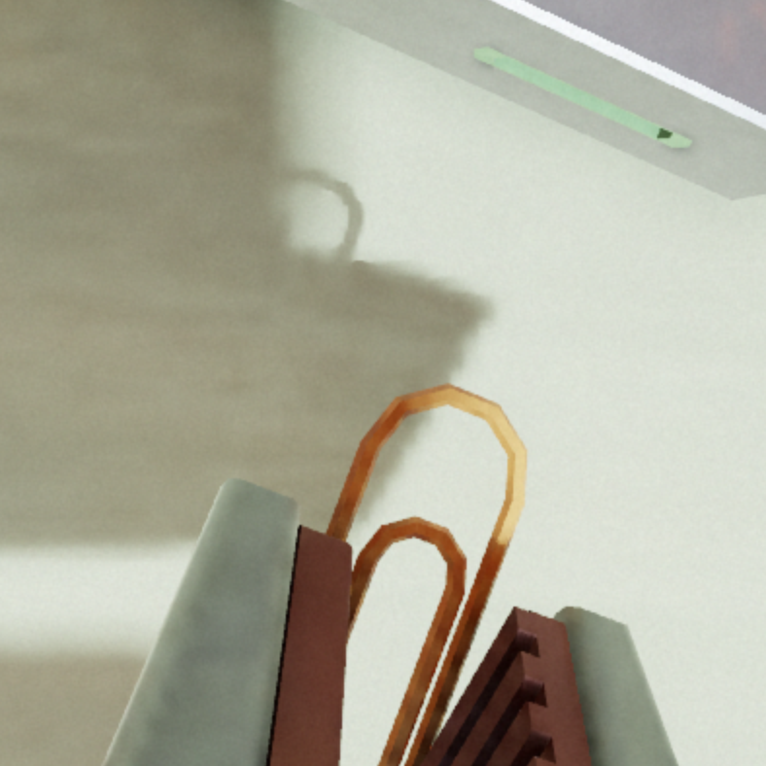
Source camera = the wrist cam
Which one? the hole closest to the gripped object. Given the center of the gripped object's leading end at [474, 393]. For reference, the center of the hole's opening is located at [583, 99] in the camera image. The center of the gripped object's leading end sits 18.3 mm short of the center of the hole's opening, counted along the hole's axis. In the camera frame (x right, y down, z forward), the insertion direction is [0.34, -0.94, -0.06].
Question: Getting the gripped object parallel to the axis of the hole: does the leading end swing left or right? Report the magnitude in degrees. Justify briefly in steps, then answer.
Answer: Leading end at [474, 393]
20 mm back along its center line: [352, 716]
If it were straight, that would be at [359, 713]
The difference has a component of 6.2 px left
At about 17.09 px/mm, that's 6.2 / 17.09 = 0.4 mm
Its tail end leans asin(0.4 / 20) = 1° that way, so its leading end points right
So: Left, 1 deg
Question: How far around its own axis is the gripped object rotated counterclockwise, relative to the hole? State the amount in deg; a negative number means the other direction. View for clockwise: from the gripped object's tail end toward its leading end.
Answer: 4
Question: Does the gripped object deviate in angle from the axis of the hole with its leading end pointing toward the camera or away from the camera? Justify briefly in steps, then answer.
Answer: Leading end at [474, 393]
20 mm back along its center line: [352, 716]
If it were straight, that would be at [359, 713]
The difference has a component of 5.4 px toward the camera
At about 3.65 px/mm, that's 5.4 / 3.65 = 1.5 mm
Its tail end leans asin(1.5 / 20) = 4° that way, so its leading end points away from the camera
So: Away
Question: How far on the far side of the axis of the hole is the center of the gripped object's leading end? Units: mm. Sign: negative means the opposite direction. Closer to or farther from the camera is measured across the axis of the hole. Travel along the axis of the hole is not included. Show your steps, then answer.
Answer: Leading end at [474, 393], hole at [583, 99]
Gap along the axis ≈ 18.3 mm
Pushed straight in, it lands at [582, 90]
Its miss has a component of 8.3 px toward the camera
Scale that way ≈ 5.09 px/mm
Offset = 8.3 / 5.09 = 1.6 mm
So: -1.6
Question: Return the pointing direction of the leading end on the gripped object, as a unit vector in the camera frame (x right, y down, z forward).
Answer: [0.35, -0.94, 0.01]
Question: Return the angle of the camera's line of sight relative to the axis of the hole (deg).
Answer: 74 deg
